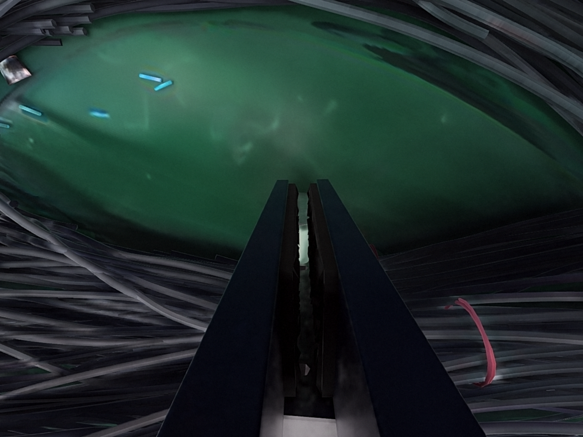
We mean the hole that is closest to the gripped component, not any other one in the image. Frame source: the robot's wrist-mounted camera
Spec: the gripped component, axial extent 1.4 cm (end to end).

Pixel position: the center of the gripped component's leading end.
[302, 264]
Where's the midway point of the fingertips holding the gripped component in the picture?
[302, 221]
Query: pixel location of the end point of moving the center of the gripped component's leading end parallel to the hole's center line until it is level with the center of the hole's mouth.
[302, 265]
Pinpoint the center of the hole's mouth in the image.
[300, 267]
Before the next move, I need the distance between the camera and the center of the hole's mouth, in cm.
9.5 cm
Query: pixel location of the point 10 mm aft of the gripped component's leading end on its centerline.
[302, 236]
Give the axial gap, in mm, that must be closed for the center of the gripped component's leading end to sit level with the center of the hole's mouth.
0.1 mm
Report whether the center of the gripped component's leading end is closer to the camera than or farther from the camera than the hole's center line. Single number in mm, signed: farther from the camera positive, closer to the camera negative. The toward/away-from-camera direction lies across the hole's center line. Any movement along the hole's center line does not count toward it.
2.0
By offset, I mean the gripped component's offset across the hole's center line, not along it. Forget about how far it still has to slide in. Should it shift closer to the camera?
Yes
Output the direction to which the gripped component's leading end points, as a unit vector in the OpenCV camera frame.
[0.00, 0.95, 0.32]
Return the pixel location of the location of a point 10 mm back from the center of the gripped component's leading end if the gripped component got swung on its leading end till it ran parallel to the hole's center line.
[304, 237]
